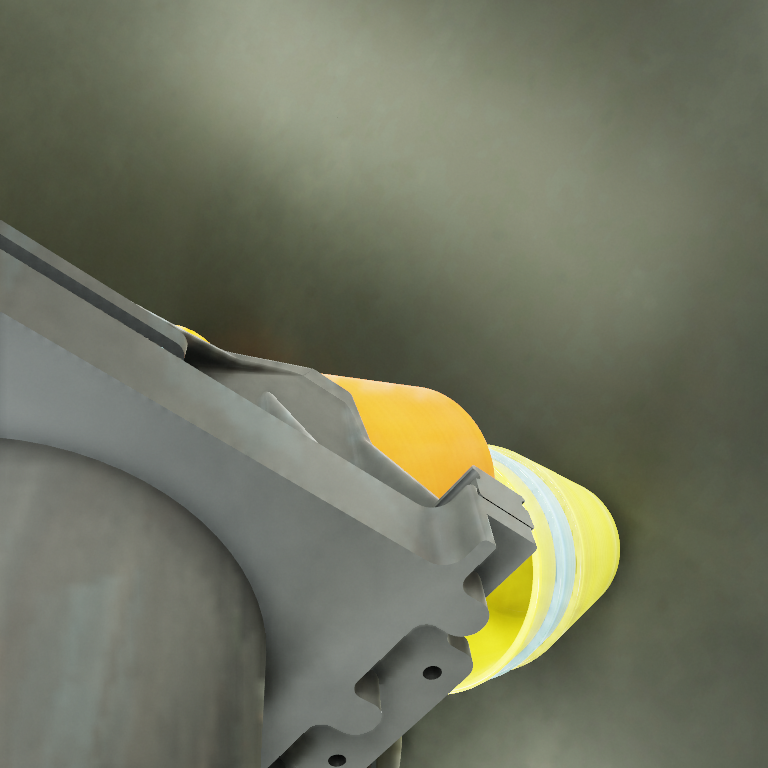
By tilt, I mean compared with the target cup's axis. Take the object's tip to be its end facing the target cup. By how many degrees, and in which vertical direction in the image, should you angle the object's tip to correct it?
9° down

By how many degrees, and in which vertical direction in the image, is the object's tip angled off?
9° up

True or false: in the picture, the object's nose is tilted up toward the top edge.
True

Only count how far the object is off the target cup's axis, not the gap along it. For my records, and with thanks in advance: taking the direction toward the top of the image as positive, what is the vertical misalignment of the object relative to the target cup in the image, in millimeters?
+27 mm

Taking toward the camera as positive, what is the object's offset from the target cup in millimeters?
4 mm

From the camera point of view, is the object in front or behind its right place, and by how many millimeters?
In front, 4 mm

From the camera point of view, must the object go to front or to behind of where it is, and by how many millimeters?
To behind, 4 mm

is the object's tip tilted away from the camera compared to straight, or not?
no

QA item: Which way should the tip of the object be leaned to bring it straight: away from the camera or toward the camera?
The tip should be leaned 5° away from the camera.

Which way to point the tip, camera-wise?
Away from the camera.
